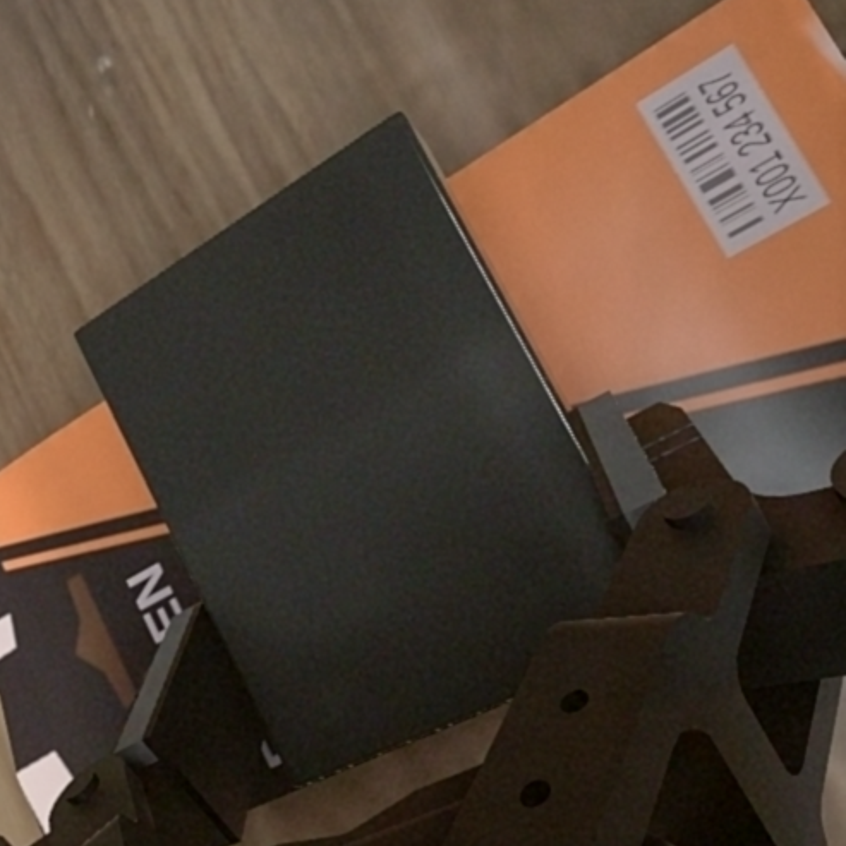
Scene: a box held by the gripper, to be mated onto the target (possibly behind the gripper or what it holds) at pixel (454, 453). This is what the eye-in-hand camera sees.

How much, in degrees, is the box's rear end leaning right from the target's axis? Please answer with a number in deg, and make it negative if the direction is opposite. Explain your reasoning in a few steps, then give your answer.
Leading end at [374, 458]
10 mm back along its center line: [359, 461]
If it were straight, that would be at [358, 460]
The difference has a component of 0.8 px right
At about 5.7 px/mm, that's 0.8 / 5.7 = 0.1 mm
Its rear end leans asin(0.1 / 10) = 1° that way, so its leading end points left
=> 1
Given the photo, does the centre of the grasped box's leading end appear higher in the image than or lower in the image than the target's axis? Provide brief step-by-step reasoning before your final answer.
Leading end at [374, 458], target at [454, 453]
Gap along the axis ≈ 12.1 mm
Pushed straight on, it lands at [392, 455]
Its miss has a component of 3.6 px down in the image
Scale that way ≈ 5.29 px/mm
Offset = 3.6 / 5.29 = 0.7 mm
=> lower
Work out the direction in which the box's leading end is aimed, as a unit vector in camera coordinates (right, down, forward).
[0.34, -0.06, 0.94]
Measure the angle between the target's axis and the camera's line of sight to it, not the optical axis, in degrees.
11°
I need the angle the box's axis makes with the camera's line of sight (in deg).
15°
